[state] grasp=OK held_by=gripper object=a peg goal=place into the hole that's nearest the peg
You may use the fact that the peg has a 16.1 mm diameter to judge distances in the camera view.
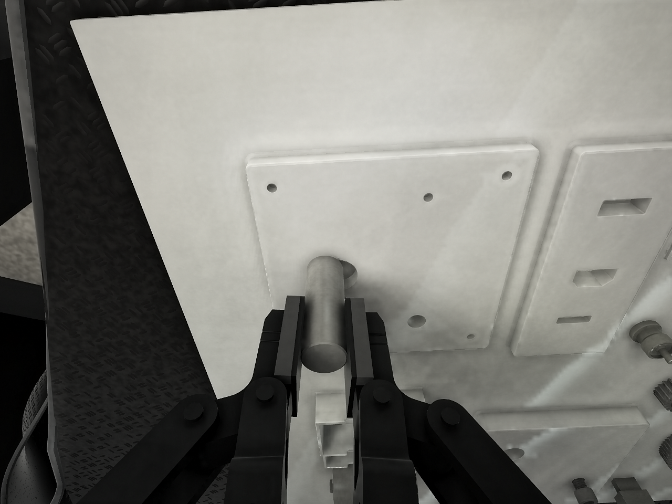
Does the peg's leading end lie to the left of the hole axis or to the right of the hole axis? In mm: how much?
Left, 6.1 mm

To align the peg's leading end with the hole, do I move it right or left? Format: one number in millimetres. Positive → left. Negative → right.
-6.1

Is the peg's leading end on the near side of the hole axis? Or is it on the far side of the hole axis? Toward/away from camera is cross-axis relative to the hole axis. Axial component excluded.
Near side

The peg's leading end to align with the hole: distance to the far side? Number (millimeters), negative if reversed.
4.4

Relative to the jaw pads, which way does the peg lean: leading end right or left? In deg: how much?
0°

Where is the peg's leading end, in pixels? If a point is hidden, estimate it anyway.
(325, 269)

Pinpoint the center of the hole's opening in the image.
(338, 275)

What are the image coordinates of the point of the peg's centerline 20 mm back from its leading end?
(324, 300)

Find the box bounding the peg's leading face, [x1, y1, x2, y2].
[307, 254, 343, 283]

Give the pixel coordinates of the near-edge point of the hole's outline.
(338, 260)

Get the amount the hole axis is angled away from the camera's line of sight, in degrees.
39°

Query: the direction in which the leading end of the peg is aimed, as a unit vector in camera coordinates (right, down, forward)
[-0.02, -0.58, 0.82]

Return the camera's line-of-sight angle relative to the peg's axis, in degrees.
38°

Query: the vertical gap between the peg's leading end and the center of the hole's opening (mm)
0.9 mm

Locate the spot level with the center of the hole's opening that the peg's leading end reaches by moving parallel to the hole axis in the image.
(325, 268)

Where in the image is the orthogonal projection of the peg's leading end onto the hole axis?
(338, 277)

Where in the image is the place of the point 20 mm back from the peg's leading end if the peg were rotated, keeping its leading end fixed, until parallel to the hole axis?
(324, 300)

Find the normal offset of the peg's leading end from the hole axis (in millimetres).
7.5 mm

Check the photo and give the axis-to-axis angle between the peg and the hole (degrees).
0°
